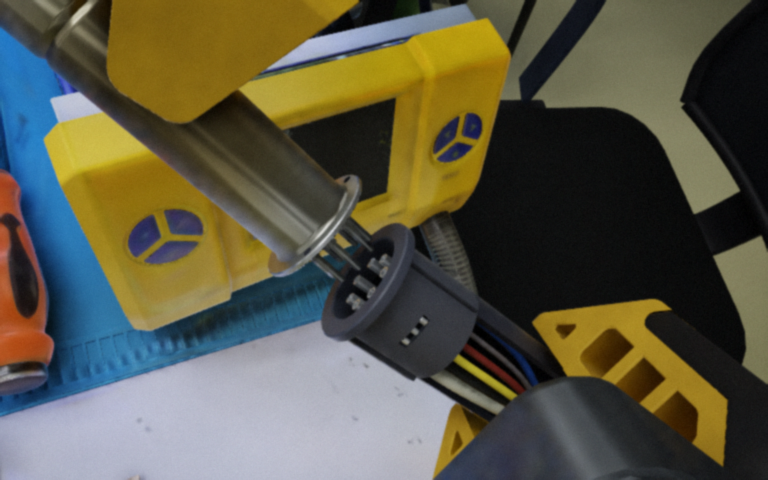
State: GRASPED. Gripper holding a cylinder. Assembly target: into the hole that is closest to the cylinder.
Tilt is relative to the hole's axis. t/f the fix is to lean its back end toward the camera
false
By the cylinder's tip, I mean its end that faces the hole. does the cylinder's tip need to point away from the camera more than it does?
no
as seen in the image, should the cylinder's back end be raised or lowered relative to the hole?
it should be lowered.
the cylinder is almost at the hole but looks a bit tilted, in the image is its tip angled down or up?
its tip is angled down.
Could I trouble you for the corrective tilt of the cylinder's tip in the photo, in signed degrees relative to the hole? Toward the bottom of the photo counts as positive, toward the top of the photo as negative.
-6°
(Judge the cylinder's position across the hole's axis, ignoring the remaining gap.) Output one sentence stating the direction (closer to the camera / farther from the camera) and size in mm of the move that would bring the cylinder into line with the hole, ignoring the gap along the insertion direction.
Move it 6.4 mm closer to the camera.
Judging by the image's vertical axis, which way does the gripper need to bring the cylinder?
Down
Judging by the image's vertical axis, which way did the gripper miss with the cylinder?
Up
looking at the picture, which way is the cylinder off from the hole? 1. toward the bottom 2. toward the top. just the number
2
